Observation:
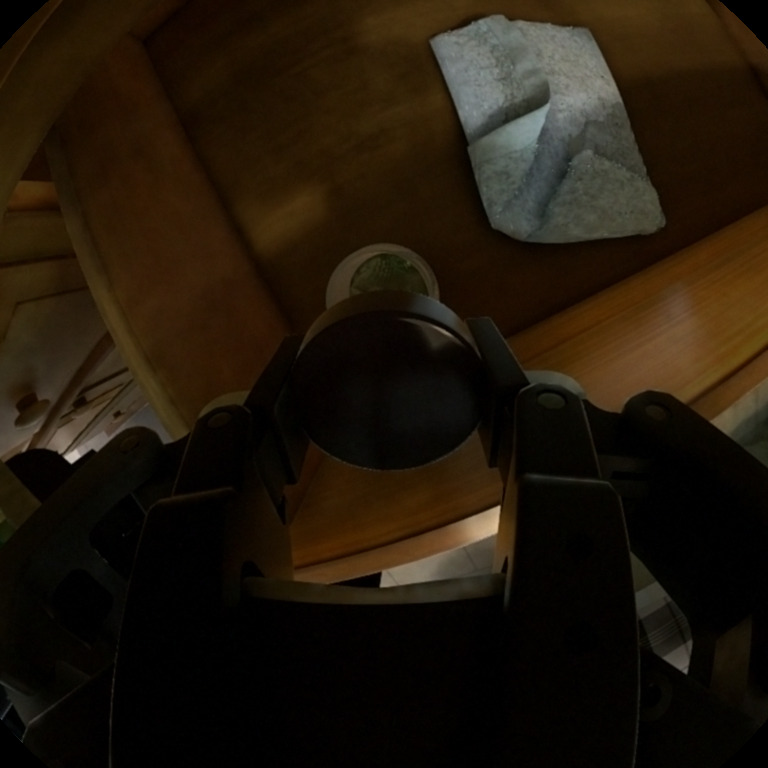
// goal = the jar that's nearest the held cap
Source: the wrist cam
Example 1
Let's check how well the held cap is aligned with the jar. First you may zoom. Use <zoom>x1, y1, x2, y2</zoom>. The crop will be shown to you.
<zoom>150, 190, 540, 580</zoom>
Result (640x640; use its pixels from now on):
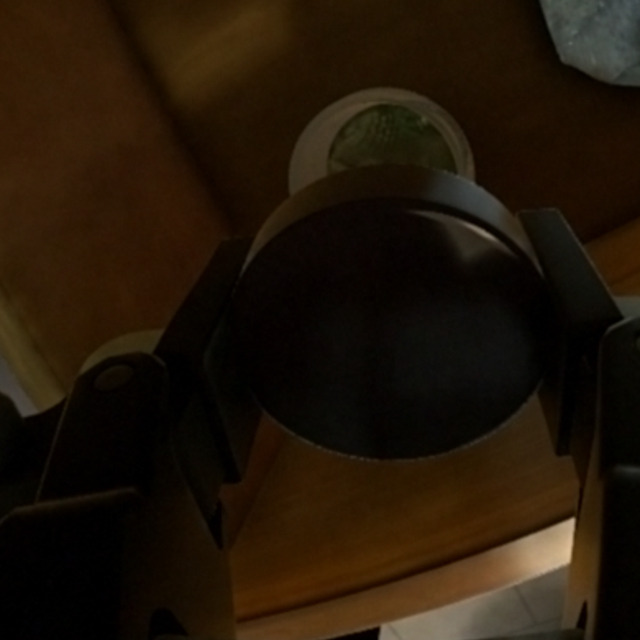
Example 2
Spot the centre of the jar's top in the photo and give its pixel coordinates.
(376, 182)
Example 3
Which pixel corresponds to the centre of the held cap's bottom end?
(391, 303)
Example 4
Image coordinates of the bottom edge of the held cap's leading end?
(391, 410)
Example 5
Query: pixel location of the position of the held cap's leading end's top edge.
(392, 161)
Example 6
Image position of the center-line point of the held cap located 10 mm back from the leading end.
(391, 345)
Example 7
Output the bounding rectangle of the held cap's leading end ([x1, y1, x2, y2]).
[245, 161, 538, 410]
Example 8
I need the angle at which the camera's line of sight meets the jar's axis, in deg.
9 degrees
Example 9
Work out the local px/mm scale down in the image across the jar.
4.7
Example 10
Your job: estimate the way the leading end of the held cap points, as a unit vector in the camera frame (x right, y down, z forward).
[0.02, -0.58, 0.81]
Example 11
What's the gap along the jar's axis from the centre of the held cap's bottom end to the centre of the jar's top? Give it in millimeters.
Hard to tell when looking along the axis: probably 29 to 42 mm. A look from the side would settle it.
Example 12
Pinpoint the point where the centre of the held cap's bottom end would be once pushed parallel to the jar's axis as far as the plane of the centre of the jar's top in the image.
(409, 245)
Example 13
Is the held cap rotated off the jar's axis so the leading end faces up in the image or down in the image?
Up
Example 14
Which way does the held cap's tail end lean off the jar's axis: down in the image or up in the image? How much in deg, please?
Down, 16 degrees
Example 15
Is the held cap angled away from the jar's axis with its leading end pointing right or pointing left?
Left
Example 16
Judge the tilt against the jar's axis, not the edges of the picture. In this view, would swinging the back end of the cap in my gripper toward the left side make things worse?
No
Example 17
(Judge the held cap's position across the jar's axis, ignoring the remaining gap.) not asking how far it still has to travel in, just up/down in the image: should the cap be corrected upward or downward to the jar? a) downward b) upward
b
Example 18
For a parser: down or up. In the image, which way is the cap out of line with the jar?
down
